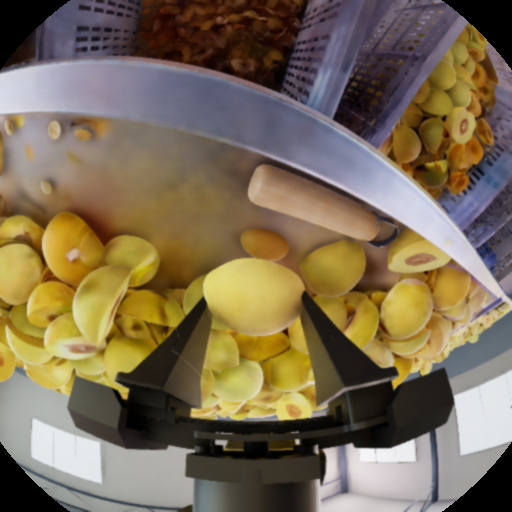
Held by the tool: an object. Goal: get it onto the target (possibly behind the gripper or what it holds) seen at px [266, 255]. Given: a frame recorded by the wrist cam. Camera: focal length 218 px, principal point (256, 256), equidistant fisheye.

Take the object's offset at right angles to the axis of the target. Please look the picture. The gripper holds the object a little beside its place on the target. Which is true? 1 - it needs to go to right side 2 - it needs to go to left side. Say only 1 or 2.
1

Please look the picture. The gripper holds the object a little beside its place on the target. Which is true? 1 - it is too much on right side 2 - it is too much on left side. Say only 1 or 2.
2

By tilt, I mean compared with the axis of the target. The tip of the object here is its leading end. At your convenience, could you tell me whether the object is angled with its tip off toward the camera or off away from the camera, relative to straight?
Away

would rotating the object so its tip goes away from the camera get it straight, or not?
no

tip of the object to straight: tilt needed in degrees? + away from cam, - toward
-8°
